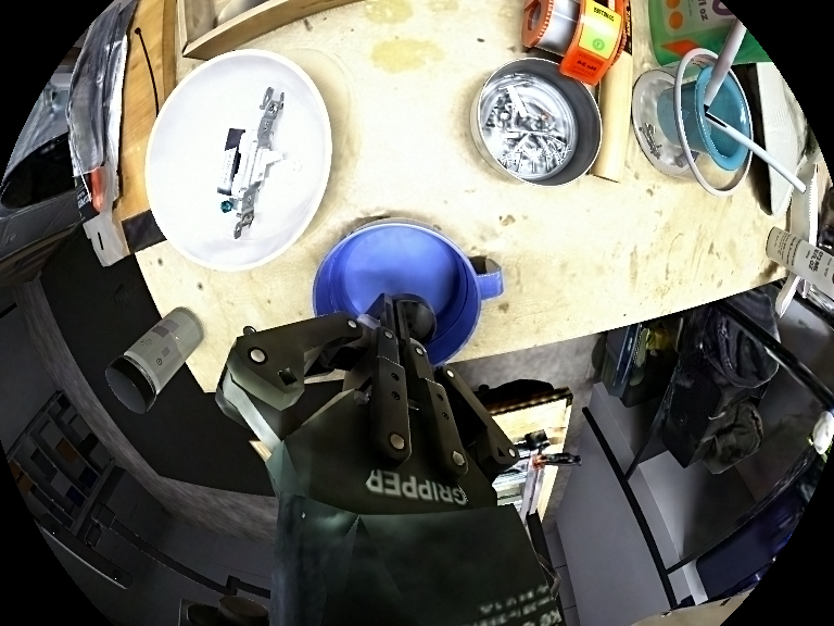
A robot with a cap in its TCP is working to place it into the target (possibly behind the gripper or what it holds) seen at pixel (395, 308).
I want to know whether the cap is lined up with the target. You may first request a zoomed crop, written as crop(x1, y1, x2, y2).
crop(180, 140, 530, 490)
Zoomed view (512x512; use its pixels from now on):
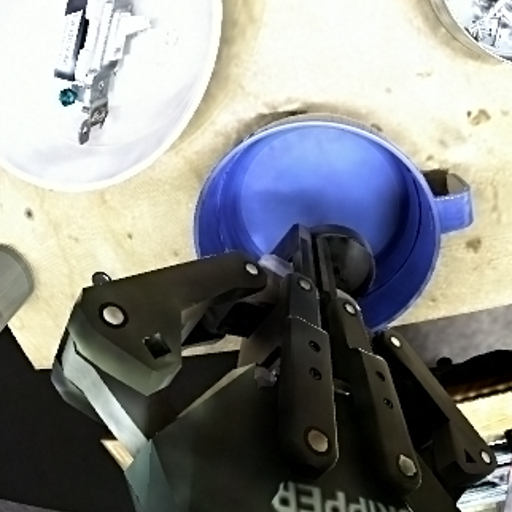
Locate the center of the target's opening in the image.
[315, 246]
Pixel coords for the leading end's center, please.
[327, 263]
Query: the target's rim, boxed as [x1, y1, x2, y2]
[198, 126, 434, 340]
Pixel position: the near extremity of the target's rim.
[323, 126]
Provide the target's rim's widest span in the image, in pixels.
237 px
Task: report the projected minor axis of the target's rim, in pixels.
212 px
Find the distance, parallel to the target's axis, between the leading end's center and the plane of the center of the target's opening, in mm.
6.5 mm
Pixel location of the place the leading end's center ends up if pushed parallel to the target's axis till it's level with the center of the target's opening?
[327, 255]
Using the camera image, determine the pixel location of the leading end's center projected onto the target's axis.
[315, 253]
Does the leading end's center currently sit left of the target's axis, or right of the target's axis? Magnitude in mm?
Right, 5.3 mm
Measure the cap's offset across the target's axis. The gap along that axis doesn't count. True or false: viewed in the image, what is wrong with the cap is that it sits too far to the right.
True
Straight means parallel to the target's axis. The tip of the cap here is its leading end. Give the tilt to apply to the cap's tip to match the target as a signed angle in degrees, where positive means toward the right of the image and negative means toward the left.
+6°
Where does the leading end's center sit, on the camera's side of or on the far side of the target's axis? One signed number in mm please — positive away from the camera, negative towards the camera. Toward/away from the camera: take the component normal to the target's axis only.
4.1
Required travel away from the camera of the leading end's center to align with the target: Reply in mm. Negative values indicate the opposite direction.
-4.1
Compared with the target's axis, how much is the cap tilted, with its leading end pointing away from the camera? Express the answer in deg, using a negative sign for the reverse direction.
-6
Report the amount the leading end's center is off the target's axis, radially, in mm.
6.7 mm
